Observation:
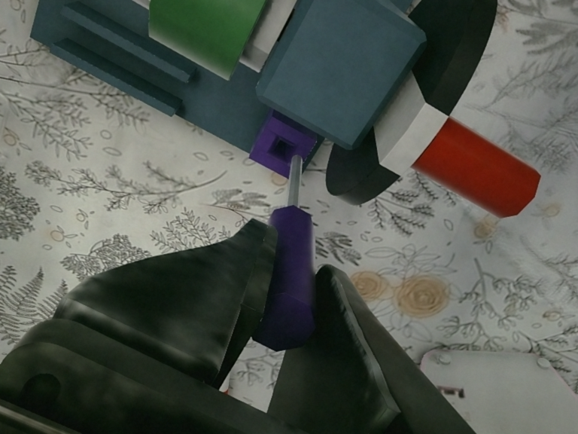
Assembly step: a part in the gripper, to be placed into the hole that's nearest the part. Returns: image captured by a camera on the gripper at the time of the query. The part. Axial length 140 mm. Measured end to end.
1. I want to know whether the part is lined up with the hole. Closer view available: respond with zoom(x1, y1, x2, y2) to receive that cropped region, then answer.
zoom(230, 110, 330, 210)
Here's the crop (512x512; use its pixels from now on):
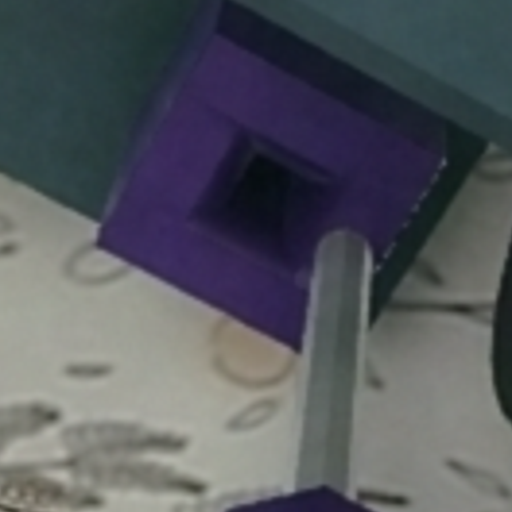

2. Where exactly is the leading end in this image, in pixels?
[344, 249]

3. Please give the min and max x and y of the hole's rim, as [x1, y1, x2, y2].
[191, 130, 344, 274]

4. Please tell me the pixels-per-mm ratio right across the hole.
10.1

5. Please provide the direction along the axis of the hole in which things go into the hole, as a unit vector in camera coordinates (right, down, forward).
[0.05, -0.50, 0.86]

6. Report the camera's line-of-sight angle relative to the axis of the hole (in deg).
22.6 degrees

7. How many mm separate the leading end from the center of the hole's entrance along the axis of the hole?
5.0 mm

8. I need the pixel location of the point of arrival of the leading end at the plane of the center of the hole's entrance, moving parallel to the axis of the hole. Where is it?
[346, 229]

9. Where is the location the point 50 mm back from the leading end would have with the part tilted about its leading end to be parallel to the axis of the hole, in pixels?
[319, 494]

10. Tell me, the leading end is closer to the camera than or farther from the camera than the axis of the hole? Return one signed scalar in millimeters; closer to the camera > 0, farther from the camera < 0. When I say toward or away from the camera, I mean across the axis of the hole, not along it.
-1.5

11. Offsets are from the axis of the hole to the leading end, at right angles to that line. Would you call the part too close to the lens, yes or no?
No

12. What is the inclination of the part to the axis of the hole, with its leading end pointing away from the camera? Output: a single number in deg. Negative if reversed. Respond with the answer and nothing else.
+7.3

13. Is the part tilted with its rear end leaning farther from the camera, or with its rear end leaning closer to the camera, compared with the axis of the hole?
closer

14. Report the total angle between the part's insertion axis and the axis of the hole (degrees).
7.3 degrees
